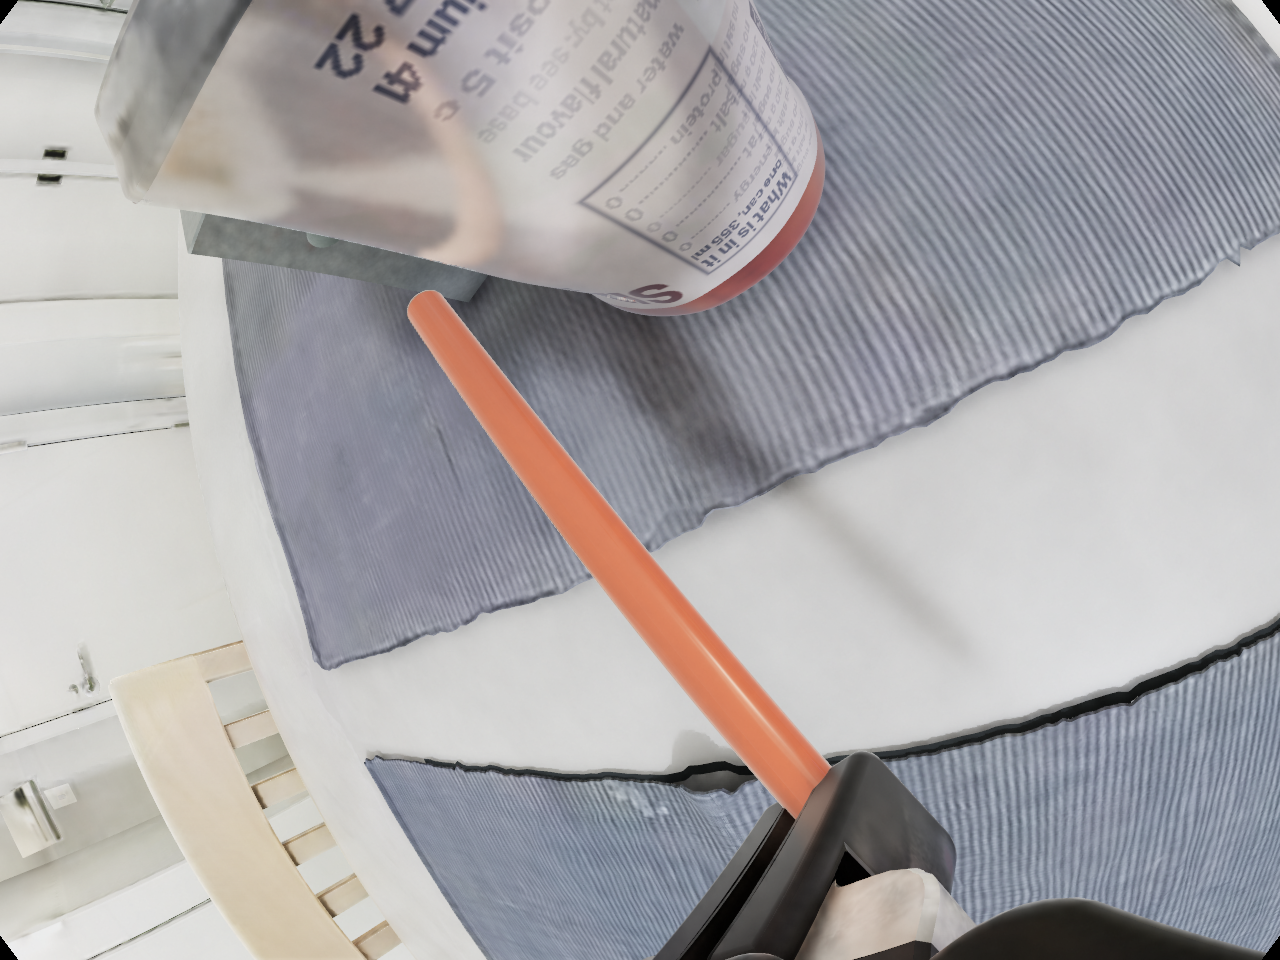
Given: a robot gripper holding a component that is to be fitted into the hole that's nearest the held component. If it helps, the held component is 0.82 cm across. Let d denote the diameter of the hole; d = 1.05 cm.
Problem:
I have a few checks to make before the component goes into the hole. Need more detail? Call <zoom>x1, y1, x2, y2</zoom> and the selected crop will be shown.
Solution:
<zoom>250, 170, 550, 470</zoom>
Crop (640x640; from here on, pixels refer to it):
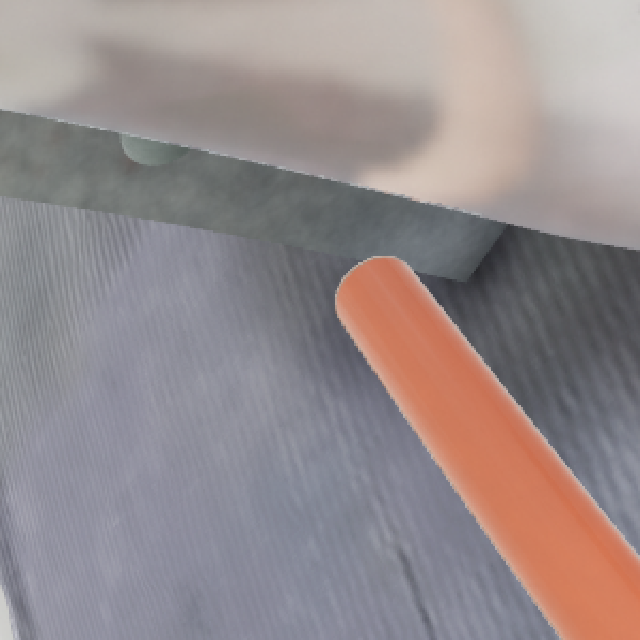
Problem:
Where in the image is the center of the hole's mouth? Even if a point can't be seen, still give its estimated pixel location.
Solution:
(165, 125)
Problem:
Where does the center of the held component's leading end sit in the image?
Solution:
(373, 292)
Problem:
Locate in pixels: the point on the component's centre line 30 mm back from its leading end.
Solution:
(519, 490)
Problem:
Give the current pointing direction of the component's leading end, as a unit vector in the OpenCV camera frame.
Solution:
[-0.61, -0.70, 0.37]
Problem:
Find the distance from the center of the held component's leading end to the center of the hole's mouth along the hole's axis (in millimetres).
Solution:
35 mm
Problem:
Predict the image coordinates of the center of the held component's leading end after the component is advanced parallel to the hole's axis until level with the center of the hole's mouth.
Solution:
(243, 104)
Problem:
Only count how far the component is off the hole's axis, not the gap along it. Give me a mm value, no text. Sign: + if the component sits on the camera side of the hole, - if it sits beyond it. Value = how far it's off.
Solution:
-4
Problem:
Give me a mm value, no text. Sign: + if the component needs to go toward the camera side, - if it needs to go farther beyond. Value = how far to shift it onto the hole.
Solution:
4
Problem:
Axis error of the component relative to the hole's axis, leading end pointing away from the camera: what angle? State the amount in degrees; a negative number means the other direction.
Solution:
10
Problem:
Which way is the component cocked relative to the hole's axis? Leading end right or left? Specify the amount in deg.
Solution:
0 deg
